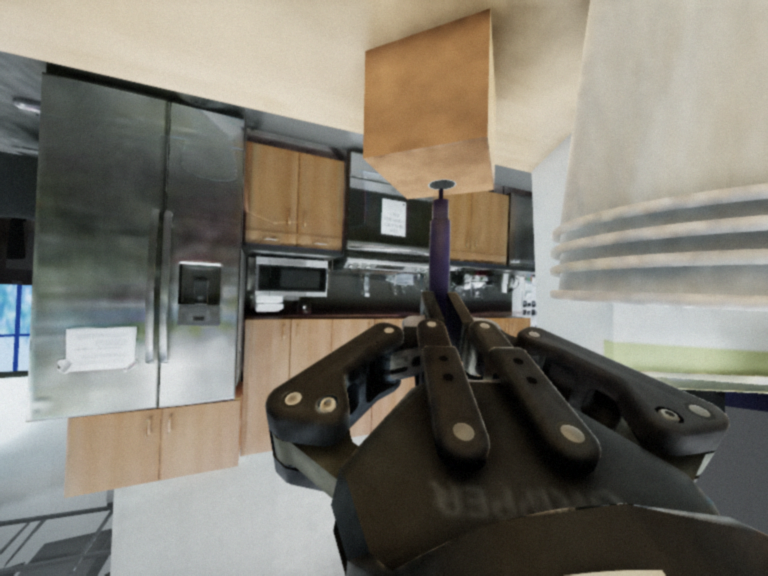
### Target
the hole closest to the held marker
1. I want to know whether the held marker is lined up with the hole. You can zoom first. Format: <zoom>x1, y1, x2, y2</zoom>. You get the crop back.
<zoom>350, 160, 480, 290</zoom>
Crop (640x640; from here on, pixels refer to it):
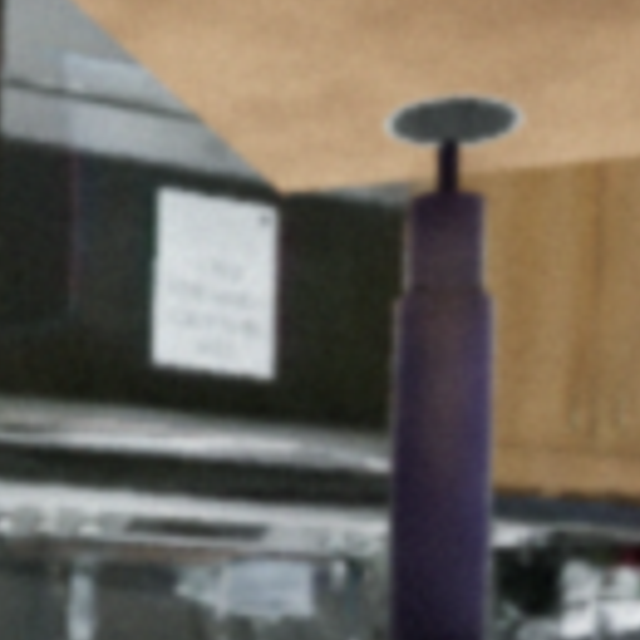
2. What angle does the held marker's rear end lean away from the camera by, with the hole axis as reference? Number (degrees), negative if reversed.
-1.2
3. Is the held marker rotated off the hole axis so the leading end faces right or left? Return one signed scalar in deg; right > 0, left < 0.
0.0
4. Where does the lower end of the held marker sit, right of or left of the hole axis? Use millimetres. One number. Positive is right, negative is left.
-0.5
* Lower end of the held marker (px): (448, 139)
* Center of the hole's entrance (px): (453, 122)
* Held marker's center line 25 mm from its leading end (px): (443, 351)
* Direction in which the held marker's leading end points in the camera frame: [0.03, -1.00, 0.02]
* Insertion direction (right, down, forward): [0.02, -1.00, 0.00]
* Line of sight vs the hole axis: 70.3 degrees
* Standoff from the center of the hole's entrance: 0.7 mm
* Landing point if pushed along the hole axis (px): (448, 133)
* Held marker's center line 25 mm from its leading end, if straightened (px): (444, 352)
